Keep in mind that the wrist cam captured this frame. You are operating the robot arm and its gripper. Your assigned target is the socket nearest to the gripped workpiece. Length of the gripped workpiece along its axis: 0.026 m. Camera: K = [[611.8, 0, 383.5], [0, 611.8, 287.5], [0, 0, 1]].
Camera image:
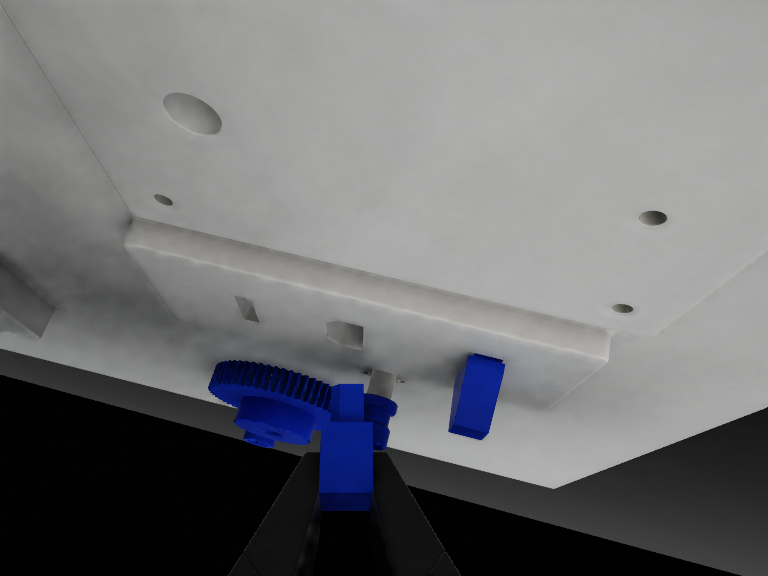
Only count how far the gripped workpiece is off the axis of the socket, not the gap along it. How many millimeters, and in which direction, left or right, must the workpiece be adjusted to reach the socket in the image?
5.0 mm, left
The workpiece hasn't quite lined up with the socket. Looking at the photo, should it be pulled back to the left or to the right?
It should be pulled back to the left.
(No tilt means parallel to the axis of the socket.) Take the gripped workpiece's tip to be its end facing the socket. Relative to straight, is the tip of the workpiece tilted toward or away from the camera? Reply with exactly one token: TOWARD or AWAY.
AWAY
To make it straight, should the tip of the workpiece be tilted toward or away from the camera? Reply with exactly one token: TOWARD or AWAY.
TOWARD
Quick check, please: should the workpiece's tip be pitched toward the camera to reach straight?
Yes
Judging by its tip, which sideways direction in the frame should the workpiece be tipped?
Right
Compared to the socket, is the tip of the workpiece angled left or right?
Left.
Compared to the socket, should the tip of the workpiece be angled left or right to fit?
Right.
